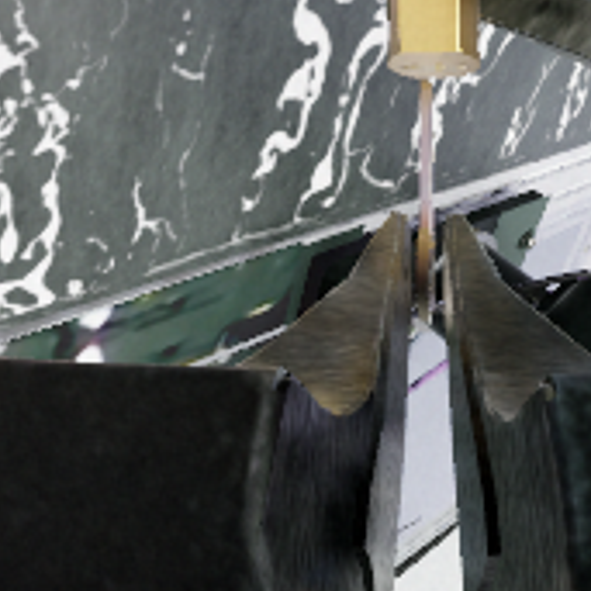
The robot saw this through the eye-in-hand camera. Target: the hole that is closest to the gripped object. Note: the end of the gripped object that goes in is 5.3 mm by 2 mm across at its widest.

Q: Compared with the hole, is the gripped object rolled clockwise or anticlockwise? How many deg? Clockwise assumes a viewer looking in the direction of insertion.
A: Can't tell exactly from this view: somewhere between 30° clockwise and 23° anticlockwise. A closer look or another angle would help.
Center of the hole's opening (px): (434, 69)
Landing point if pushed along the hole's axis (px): (426, 69)
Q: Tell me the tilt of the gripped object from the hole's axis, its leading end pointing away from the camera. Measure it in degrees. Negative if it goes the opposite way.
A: 4
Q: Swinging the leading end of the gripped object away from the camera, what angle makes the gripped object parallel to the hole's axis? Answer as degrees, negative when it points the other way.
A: -4
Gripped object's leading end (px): (426, 81)
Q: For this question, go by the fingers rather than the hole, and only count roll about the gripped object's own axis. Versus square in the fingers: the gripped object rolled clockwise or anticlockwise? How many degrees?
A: Hard to tell from this view: probably between 11° clockwise and 42° anticlockwise. A closer look or another angle would help.
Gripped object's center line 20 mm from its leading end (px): (426, 196)
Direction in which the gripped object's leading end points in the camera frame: [0.00, -1.00, -0.02]
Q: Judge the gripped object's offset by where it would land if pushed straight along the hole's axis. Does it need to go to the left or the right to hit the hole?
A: right
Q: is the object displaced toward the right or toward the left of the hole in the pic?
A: toward the left
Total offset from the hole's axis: 1.6 mm
